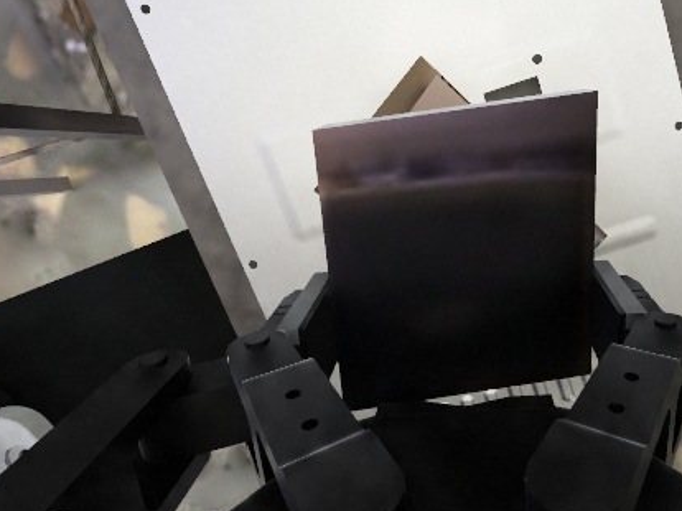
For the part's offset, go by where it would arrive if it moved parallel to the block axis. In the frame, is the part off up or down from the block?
up

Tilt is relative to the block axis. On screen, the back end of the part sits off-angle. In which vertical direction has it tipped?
Down
